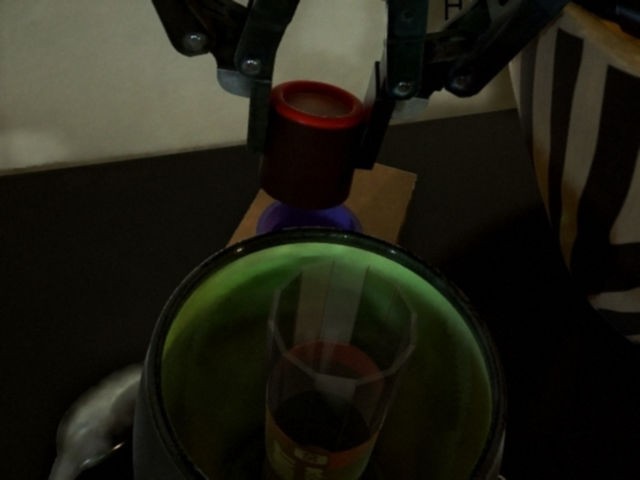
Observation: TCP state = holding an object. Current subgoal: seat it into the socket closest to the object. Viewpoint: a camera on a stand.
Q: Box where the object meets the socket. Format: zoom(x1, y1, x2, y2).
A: zoom(80, 30, 420, 370)
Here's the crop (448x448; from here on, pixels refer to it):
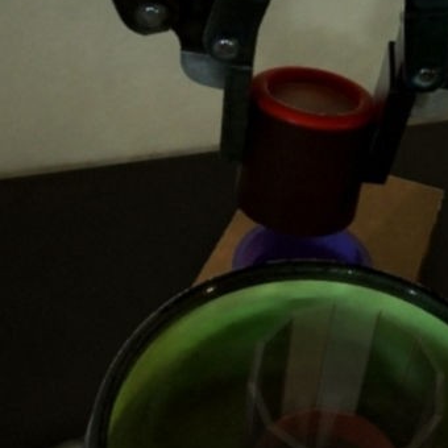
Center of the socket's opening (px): [302, 264]
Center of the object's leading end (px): [295, 202]
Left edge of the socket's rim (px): [240, 257]
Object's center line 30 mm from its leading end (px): [312, 115]
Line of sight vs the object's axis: 59°
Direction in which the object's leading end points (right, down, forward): [-0.17, 0.79, 0.59]
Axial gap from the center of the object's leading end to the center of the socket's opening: 33.4 mm
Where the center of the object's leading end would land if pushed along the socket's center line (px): [288, 275]
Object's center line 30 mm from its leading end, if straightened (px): [303, 124]

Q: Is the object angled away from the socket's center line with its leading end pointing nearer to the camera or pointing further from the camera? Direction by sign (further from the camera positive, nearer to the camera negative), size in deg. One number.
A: -10

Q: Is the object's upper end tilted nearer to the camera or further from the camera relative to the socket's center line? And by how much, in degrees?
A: Further, 10°

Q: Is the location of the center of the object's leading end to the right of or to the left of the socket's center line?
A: Left

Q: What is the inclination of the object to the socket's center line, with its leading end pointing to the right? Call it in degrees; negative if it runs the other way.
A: -4

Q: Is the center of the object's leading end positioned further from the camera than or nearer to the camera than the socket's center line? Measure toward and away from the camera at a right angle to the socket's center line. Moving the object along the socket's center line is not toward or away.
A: Nearer
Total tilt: 11°
